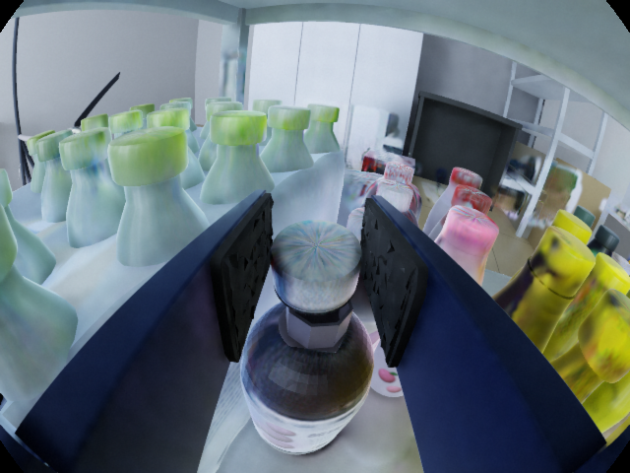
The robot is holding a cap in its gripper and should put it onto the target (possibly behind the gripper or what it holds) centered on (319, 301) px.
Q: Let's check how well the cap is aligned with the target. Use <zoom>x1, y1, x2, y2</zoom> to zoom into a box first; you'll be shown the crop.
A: <zoom>220, 200, 380, 360</zoom>
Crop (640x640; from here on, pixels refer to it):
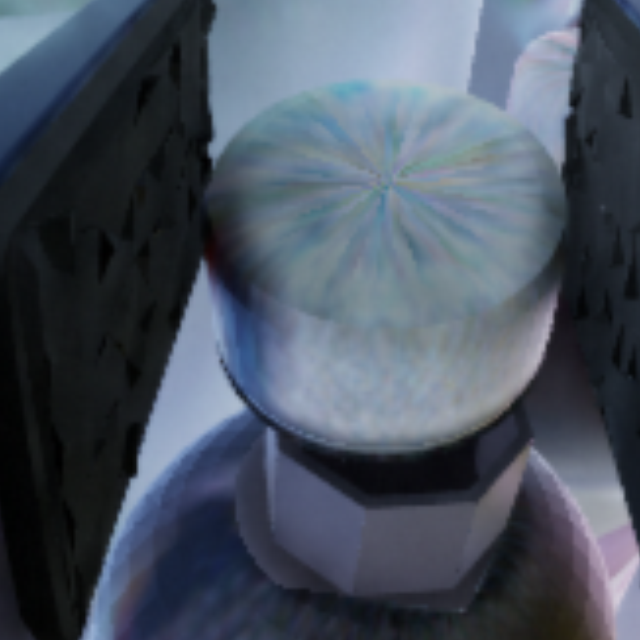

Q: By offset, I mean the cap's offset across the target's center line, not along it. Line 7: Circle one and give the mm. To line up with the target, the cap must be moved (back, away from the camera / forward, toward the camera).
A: Forward, toward the camera, 4 mm

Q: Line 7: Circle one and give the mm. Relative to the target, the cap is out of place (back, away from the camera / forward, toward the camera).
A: Back, away from the camera, 4 mm

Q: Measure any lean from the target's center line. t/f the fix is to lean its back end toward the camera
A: false

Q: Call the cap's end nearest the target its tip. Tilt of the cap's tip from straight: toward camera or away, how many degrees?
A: Away, 8.5°

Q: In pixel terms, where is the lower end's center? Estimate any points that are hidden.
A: (381, 321)

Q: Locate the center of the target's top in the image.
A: (400, 404)

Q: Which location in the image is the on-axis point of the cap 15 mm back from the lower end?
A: (384, 209)

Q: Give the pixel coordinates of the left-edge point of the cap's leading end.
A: (220, 300)

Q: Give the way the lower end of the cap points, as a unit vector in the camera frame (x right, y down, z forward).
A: [-0.02, 0.76, 0.65]

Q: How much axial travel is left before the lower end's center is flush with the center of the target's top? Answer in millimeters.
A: 6 mm

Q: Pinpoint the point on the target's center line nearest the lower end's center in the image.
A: (408, 358)

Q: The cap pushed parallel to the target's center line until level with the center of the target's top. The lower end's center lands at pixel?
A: (374, 367)

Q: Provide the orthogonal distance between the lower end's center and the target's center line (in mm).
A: 5 mm
